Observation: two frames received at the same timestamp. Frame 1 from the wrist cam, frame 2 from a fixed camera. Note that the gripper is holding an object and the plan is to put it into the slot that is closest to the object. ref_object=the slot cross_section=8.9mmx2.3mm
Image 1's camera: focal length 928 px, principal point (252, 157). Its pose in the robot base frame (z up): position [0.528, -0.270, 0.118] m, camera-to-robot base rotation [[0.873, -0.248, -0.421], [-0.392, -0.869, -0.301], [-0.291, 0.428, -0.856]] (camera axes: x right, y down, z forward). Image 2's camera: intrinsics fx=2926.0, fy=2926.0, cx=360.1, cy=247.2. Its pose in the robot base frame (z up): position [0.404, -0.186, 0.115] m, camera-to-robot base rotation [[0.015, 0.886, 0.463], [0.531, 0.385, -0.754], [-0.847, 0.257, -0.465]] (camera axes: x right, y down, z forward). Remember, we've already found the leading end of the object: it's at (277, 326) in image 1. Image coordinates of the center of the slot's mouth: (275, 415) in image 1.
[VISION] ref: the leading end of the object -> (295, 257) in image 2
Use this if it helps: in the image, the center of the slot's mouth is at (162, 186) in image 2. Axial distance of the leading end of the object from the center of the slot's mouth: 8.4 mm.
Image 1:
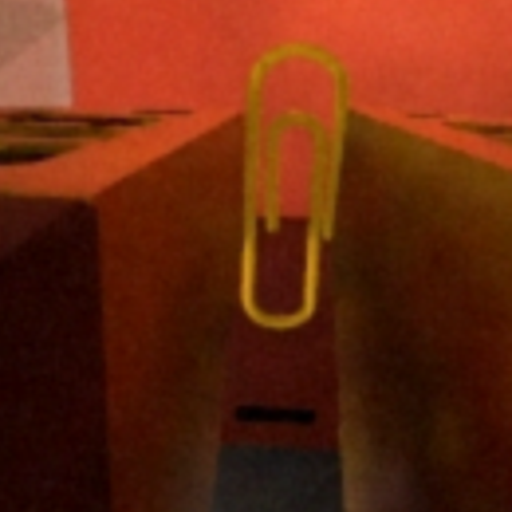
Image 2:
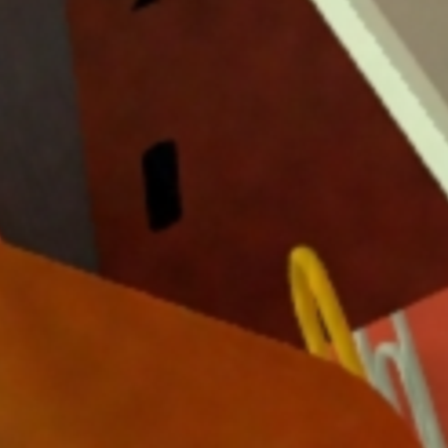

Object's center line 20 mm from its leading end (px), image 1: (284, 180)
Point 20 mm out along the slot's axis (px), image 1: (280, 258)
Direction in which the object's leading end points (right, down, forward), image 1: [-0.02, 0.80, 0.60]
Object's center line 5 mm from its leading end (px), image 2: (323, 326)
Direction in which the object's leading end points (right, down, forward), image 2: [-0.33, -0.79, 0.52]
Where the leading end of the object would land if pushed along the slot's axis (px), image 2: (228, 156)
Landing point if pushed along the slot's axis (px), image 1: (275, 387)
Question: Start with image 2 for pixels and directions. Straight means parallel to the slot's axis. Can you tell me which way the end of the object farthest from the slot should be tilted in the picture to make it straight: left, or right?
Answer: Right
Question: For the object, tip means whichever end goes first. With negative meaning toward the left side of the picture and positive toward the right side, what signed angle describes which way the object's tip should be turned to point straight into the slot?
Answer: -9.8°
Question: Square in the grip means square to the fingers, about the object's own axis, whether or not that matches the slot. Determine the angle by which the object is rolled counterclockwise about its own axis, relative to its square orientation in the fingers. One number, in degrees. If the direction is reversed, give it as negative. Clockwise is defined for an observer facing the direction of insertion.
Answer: -2.1
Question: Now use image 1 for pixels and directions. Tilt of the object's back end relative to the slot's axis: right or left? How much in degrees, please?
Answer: 0.7° right
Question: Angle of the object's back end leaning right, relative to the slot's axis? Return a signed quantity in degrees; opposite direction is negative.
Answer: 0.7
